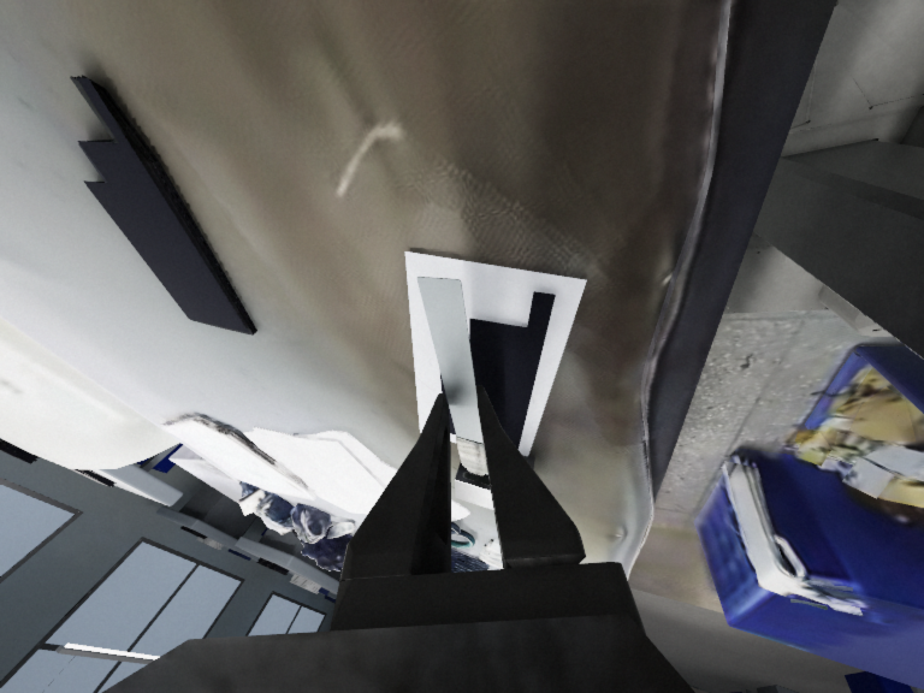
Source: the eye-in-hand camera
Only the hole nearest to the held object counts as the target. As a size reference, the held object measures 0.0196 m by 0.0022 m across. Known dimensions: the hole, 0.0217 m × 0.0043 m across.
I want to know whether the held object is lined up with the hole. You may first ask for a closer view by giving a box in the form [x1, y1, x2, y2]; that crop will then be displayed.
[410, 380, 540, 510]
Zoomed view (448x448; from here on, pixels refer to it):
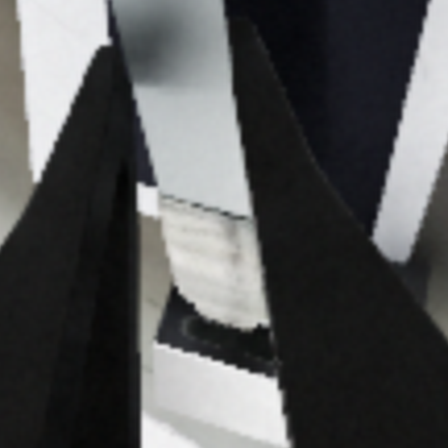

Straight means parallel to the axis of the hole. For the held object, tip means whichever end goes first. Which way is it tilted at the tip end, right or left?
right
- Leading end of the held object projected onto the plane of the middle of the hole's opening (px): (227, 339)
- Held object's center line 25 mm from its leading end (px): (215, 258)

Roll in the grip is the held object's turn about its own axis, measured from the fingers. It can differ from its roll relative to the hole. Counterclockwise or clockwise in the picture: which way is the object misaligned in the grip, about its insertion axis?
clockwise
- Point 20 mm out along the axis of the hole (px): (239, 295)
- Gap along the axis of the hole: 9.1 mm
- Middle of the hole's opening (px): (236, 340)

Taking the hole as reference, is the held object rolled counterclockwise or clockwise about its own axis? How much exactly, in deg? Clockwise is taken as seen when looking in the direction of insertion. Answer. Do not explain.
3 degrees clockwise
